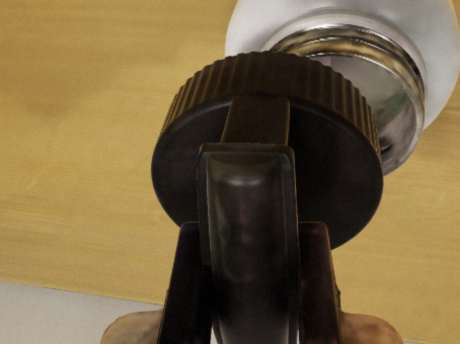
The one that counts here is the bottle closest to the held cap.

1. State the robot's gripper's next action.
Swing the held cap's back end 5° left, pivoting on its leading end. Move the held cap 19 mm right. Then slide it straight on.
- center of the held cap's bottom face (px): [270, 140]
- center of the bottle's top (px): [332, 126]
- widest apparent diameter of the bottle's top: 175 px
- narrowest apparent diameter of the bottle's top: 135 px
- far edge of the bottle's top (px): [319, 186]
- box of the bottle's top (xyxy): [248, 51, 422, 187]
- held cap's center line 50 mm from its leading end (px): [256, 267]
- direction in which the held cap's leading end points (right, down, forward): [0.10, -0.65, 0.76]
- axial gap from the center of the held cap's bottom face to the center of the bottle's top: 13 mm
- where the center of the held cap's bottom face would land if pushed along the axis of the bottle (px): [275, 116]
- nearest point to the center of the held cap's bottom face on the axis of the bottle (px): [329, 151]
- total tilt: 5°
